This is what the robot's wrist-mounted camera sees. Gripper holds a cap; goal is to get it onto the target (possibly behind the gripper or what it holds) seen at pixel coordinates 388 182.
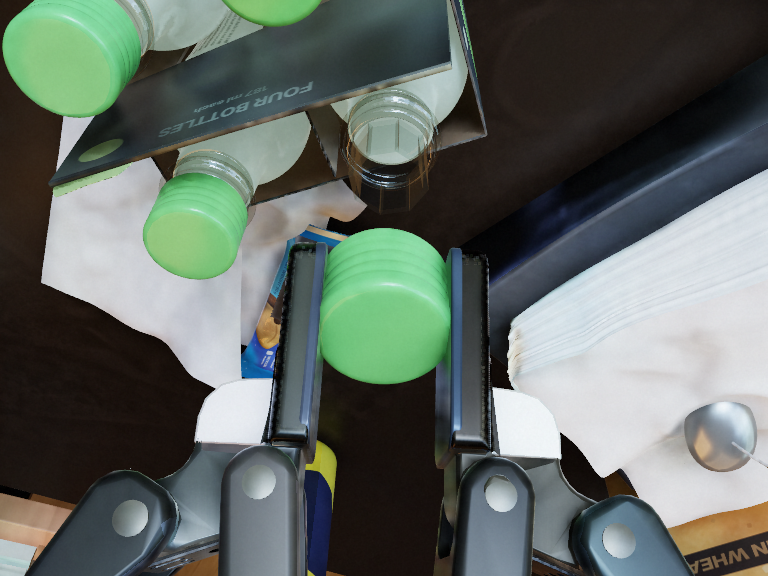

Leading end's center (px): (384, 279)
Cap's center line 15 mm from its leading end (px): (383, 329)
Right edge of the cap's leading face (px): (448, 281)
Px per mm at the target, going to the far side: 3.4
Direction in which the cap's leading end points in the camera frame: [0.01, -0.62, 0.78]
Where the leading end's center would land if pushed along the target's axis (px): (389, 166)
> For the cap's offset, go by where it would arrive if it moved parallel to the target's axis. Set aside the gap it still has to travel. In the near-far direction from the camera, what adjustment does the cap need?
Move it farther from the camera.
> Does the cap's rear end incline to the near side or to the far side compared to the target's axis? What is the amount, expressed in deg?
Near side, 3°
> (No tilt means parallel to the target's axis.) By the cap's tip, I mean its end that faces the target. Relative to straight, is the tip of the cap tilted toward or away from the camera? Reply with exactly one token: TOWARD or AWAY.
AWAY
